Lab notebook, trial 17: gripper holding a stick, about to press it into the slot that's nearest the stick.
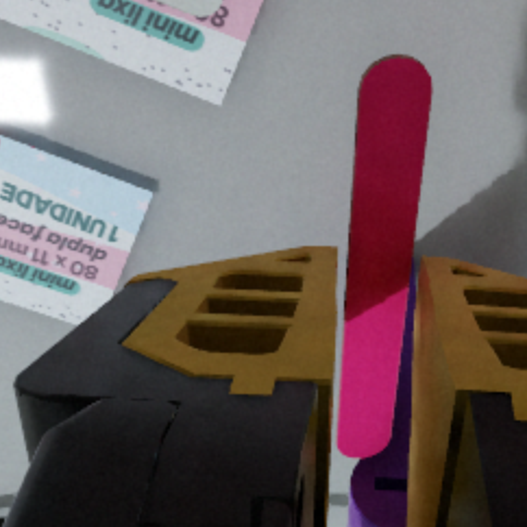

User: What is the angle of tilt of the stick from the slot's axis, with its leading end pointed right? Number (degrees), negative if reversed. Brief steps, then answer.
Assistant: Leading end at (361, 456)
50 mm back along its center line: (381, 243)
If it were straight, that would be at (377, 248)
The difference has a component of 3.1 px right
At about 6.58 px/mm, that's 3.1 / 6.58 = 0.5 mm
Its back end leans asin(0.5 / 50) = 1° that way, so its leading end points left
Final answer: -1

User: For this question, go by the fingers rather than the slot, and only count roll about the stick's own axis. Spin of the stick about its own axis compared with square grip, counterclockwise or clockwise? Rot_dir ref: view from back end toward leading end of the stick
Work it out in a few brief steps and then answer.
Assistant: Across its leading end, its midline runs from (342, 458) to (380, 453)
Square in the fingers, that would run from (342, 454) to (380, 457)
So it's rolled about 12° counterclockwise
Final answer: counterclockwise

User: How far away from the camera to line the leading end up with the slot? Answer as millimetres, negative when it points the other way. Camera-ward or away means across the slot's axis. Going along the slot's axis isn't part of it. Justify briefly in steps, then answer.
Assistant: Leading end at (361, 456), slot at (406, 485)
Gap along the axis ≈ 2.7 mm
Pushed straight in, it lands at (360, 465)
Its miss has a component of 14.9 px farther from the camera
Scale that way ≈ 4.48 px/mm
Offset = 14.9 / 4.48 = 3.3 mm
Final answer: -3.3

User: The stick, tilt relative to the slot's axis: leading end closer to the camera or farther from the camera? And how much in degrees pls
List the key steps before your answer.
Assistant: Leading end at (361, 456)
50 mm back along its center line: (381, 243)
If it were straight, that would be at (377, 248)
The difference has a component of 6.4 px farther from the camera
At about 4.17 px/mm, that's 6.4 / 4.17 = 1.5 mm
Its back end leans asin(1.5 / 50) = 2° that way, so its leading end points closer to the camera
Final answer: closer, 2 deg

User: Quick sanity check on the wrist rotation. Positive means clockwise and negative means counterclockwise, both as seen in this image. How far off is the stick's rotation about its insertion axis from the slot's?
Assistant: -12°

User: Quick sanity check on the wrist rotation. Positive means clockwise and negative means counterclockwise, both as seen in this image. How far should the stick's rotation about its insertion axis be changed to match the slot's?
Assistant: 12°

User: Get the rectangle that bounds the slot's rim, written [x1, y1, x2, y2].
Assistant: [374, 477, 438, 493]

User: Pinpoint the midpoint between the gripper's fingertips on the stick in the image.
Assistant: (377, 291)

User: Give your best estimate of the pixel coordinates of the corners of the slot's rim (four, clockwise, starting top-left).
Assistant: (374, 477), (438, 480), (438, 493), (374, 489)

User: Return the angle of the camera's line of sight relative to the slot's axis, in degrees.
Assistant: 36 deg
